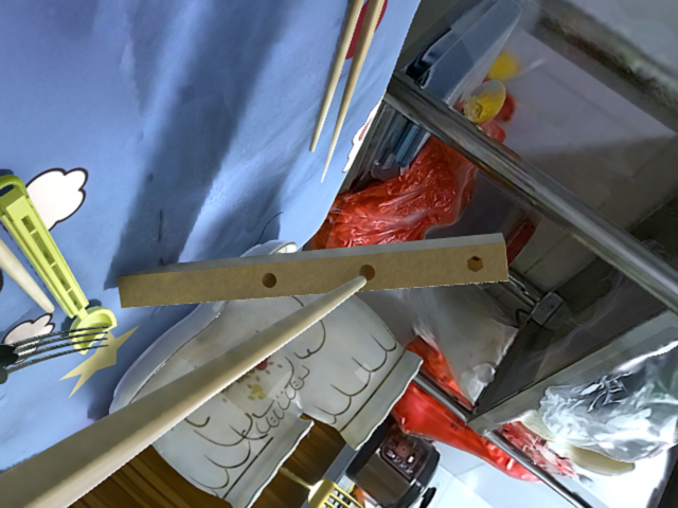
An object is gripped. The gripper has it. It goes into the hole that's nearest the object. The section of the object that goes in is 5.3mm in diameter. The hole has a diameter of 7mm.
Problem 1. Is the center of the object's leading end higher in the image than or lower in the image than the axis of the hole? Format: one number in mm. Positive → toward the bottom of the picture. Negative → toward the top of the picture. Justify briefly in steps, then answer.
Leading end at (362, 280), hole at (367, 272)
Gap along the axis ≈ 24.4 mm
Pushed straight in, it lands at (374, 271)
Its miss has a component of 1.2 px toward the top of the picture
Scale that way ≈ 2.27 px/mm
Offset = 1.2 / 2.27 = 0.5 mm
So: -0.5
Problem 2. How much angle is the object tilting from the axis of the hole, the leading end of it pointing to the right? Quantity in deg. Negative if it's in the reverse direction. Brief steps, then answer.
Leading end at (362, 280)
50 mm back along its center line: (319, 307)
If it were straight, that would be at (327, 304)
The difference has a component of 8.2 px to the left
At about 3.12 px/mm, that's 8.2 / 3.12 = 2.6 mm
Its back end leans asin(2.6 / 50) = 3° that way, so its leading end points to the right
So: 3
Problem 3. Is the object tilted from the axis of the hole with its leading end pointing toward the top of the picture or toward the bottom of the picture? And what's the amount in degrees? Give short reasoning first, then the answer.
Leading end at (362, 280)
50 mm back along its center line: (319, 307)
If it were straight, that would be at (327, 304)
The difference has a component of 3.9 px toward the bottom of the picture
At about 3.19 px/mm, that's 3.9 / 3.19 = 1.2 mm
Its back end leans asin(1.2 / 50) = 1° that way, so its leading end points toward the top of the picture
So: up, 1°
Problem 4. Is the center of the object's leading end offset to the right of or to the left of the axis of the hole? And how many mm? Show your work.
Leading end at (362, 280), hole at (367, 272)
Gap along the axis ≈ 24.4 mm
Pushed straight in, it lands at (374, 271)
Its miss has a component of 7.5 px to the right
Scale that way ≈ 2.26 px/mm
Offset = 7.5 / 2.26 = 3.3 mm
So: right, 3.3 mm
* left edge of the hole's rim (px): (359, 272)
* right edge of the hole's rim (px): (375, 272)
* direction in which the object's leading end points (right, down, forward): [0.31, -0.13, 0.94]
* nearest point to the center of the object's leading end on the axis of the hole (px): (354, 281)
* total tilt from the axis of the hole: 3°
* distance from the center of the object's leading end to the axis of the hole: 3.4 mm
